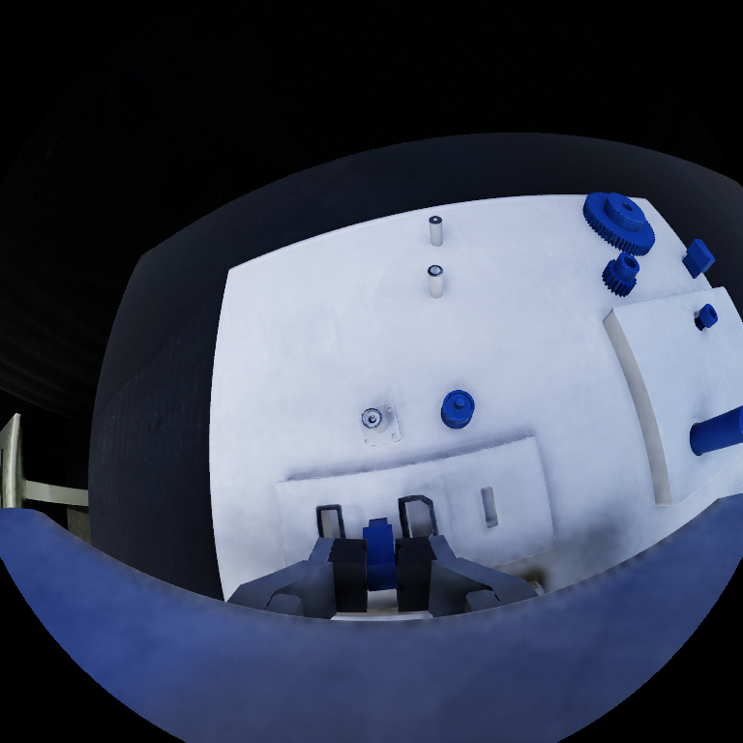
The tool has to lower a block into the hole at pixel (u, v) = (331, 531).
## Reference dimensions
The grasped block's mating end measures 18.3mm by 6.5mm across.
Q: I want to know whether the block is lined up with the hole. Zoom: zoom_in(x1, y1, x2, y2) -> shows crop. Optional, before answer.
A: zoom_in(270, 460, 500, 690)
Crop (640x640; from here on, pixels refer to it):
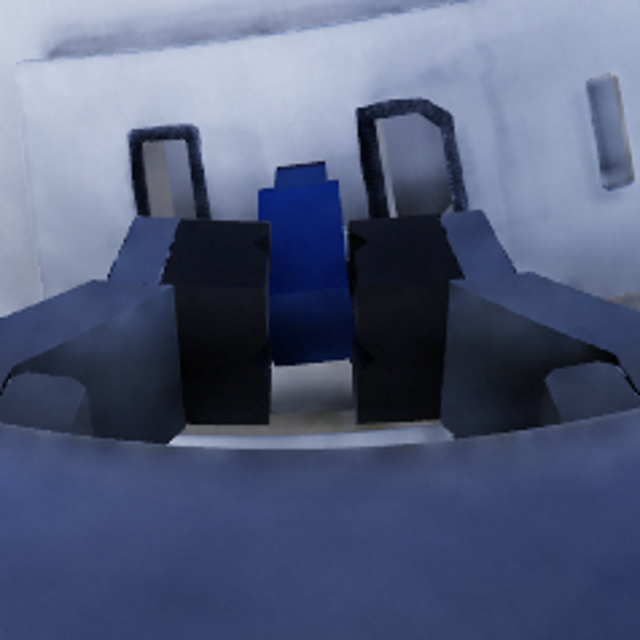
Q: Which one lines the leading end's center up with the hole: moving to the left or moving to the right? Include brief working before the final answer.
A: Leading end at (310, 224), hole at (171, 200)
Gap along the axis ≈ 10.8 mm
Pushed straight in, it lands at (323, 209)
Its miss has a component of 153.4 px to the right
Scale that way ≈ 6.54 px/mm
Offset = 153.4 / 6.54 = 23.5 mm
Answer: Left
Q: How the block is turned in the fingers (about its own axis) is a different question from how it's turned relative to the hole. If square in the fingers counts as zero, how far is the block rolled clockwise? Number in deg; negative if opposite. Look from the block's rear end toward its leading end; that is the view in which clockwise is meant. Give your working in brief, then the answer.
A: Across its leading end, its midline runs from (285, 226) to (334, 220)
Square in the fingers, that would run from (285, 224) to (334, 223)
So it's rolled about 7° anticlockwise
Answer: -7
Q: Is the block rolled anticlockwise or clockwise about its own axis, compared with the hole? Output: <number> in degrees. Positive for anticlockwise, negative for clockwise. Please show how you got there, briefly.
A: Across its leading end, its midline runs from (285, 226) to (334, 220)
Matched to the hole, that would run from (285, 227) to (334, 220)
So it's rolled about 2° clockwise
Answer: -2
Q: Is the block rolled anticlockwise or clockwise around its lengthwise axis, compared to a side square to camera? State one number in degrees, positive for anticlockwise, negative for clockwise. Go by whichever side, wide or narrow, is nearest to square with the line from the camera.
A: 7
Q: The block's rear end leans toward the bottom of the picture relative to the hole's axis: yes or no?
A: Yes
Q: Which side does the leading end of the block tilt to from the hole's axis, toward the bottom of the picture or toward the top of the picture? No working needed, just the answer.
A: Up
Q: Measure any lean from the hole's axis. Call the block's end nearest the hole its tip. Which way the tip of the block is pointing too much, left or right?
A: It points too much to the left.
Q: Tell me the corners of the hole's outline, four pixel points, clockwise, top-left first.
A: (139, 141), (186, 138), (203, 258), (156, 260)
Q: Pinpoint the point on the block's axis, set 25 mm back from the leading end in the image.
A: (311, 321)
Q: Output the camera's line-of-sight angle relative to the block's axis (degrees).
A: 26 degrees
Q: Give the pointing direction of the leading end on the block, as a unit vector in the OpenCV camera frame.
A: [0.03, 0.14, 0.99]
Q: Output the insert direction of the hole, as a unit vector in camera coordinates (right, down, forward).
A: [0.22, 0.36, 0.91]
